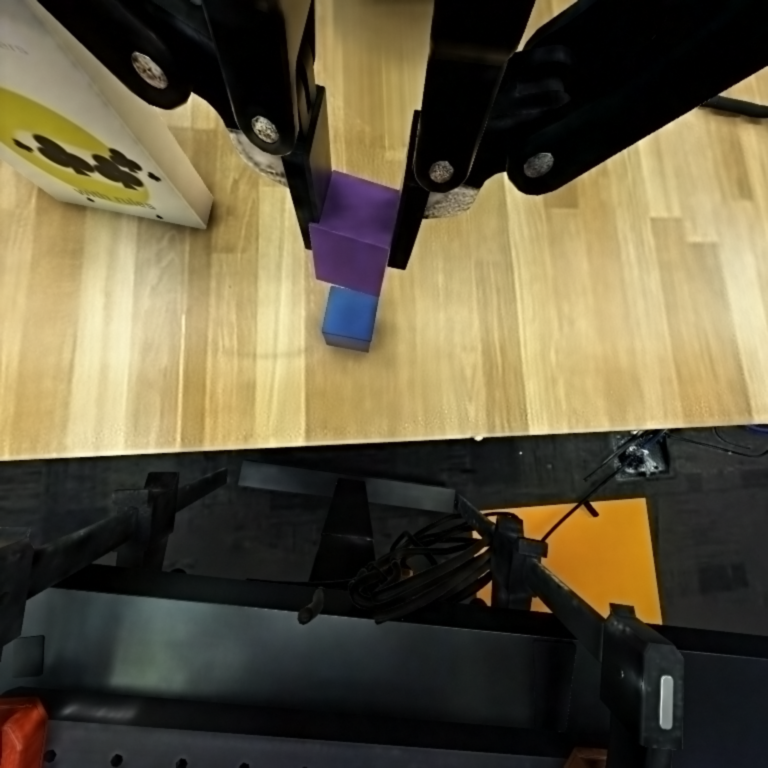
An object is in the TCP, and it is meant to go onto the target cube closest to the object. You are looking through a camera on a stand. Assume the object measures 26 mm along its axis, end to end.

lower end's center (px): (356, 263)
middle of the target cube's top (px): (350, 313)
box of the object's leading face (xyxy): [315, 231, 393, 298]
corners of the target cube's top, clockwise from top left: (330, 284), (379, 294), (371, 342), (320, 332)
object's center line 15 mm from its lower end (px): (358, 233)
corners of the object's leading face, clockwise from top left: (334, 231), (393, 249), (379, 298), (315, 279)
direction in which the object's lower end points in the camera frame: [-0.14, 0.32, 0.94]
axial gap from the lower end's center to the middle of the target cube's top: 32.5 mm
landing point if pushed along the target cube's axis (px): (355, 297)
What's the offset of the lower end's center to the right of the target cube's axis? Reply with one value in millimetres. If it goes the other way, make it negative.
+2.5
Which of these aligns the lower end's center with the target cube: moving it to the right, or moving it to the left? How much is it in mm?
left, 2.5 mm
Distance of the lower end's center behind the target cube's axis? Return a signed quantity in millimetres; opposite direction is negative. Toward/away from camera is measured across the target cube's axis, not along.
+8.3
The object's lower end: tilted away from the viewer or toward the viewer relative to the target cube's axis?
toward
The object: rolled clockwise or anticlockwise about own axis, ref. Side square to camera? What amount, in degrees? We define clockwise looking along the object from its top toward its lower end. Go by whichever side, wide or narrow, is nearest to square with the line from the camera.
clockwise, 12°
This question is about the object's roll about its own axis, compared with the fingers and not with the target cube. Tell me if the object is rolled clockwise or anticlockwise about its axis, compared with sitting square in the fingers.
clockwise
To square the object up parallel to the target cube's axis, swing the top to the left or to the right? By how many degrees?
left, 2°
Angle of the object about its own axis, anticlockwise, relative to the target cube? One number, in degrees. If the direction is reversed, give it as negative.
-6
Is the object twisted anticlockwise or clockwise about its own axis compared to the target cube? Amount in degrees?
clockwise, 6°
